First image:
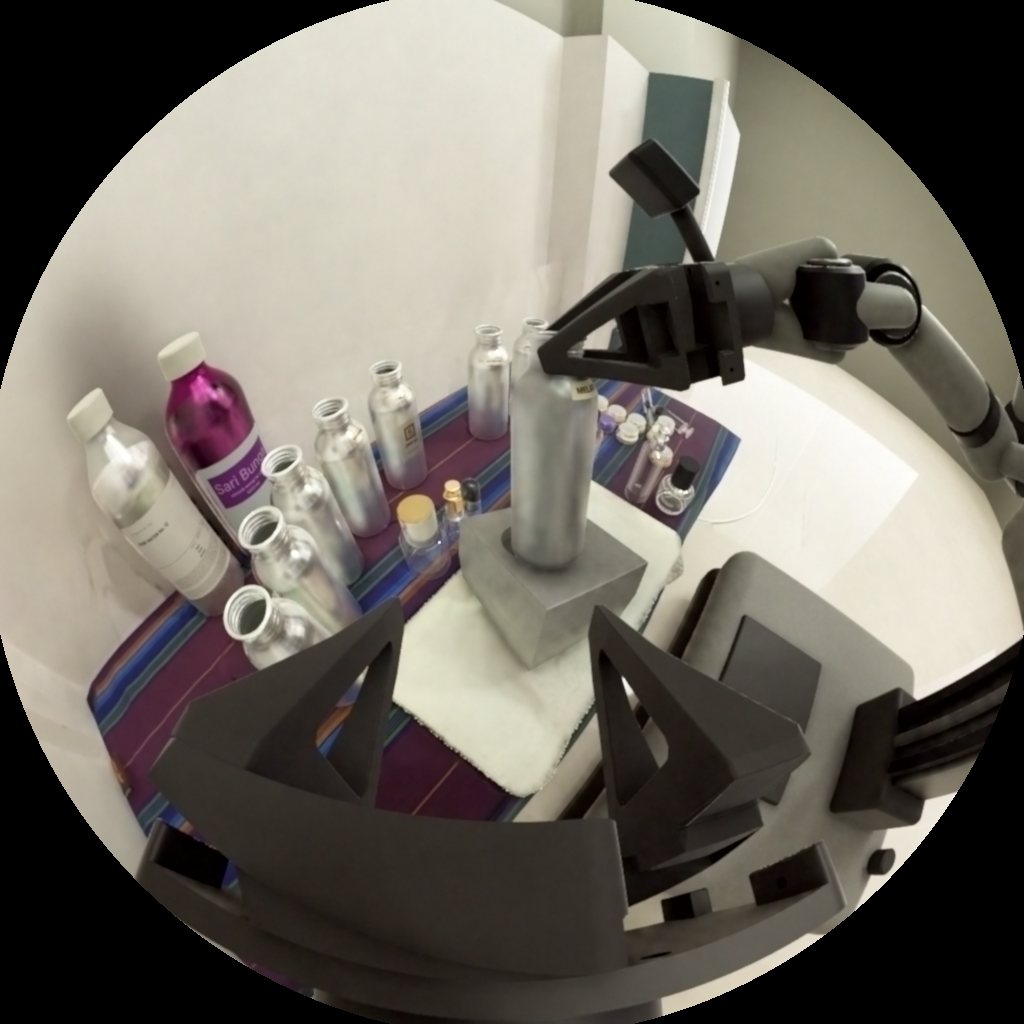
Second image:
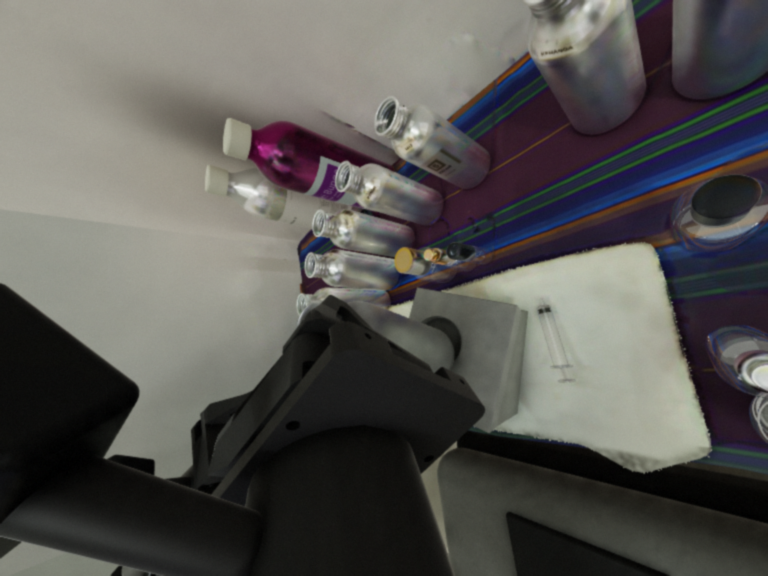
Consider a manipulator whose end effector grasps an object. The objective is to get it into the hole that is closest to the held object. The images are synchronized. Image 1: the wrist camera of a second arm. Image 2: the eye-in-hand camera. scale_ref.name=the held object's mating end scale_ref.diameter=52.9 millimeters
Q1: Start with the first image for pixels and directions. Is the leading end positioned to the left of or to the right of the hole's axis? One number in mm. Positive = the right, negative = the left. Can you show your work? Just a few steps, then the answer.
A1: Leading end at (547, 546), hole at (535, 541)
Gap along the axis ≈ 4.3 mm
Pushed straight in, it lands at (546, 551)
Its miss has a component of 12.3 px to the right
Scale that way ≈ 1.31 px/mm
Offset = 12.3 / 1.31 = 9.4 mm
Answer: 9.4
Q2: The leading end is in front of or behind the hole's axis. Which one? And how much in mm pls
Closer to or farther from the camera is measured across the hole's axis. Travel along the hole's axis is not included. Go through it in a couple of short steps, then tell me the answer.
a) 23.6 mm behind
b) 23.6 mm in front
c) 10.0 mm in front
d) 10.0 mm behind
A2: The first image: leading end at (547, 546), hole at (535, 541)
The second image: leading end at (430, 354), hole at (435, 341)
Let g be the gap along the axis, d the offset away from the first image's camera, and s the offset to the right in the first image
s ≈ 9.4 mm
In the first image it looks -2.1 mm out along the axis: 0.83 g + 0.56 d - 0.01 s = -2.1
In the second image it looks 2.4 mm out along the axis: 0.37 g - 0.68 d - 0.64 s = 2.4
Solving: g = 4.3 mm, d = -10.0 mm
Answer: c
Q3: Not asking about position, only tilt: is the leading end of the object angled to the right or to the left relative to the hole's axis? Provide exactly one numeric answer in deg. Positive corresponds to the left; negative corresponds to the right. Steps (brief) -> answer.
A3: Leading end at (547, 546)
50 mm back along its center line: (551, 487)
If it were straight, that would be at (558, 486)
The difference has a component of 7.5 px to the left
At about 1.48 px/mm, that's 7.5 / 1.48 = 5.1 mm
Its back end leans asin(5.1 / 50) = 6° that way, so its leading end points to the right
Answer: -6
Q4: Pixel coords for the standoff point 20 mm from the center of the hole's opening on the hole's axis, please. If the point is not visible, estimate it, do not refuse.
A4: (539, 519)
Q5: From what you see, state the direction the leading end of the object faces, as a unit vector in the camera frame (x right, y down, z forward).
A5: [0.00, 0.84, 0.55]
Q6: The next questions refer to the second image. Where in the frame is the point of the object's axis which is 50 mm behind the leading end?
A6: (403, 348)
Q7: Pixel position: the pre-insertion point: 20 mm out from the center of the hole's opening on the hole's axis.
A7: (428, 339)
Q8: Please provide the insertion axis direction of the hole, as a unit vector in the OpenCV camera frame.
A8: [0.53, 0.25, 0.81]
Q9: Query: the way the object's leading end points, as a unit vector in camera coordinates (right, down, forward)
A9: [0.62, 0.29, 0.73]
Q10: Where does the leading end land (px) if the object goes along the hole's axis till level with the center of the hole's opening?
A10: (432, 354)
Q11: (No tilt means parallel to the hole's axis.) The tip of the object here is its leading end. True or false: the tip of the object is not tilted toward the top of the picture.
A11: True
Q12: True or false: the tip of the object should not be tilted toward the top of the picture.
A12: False
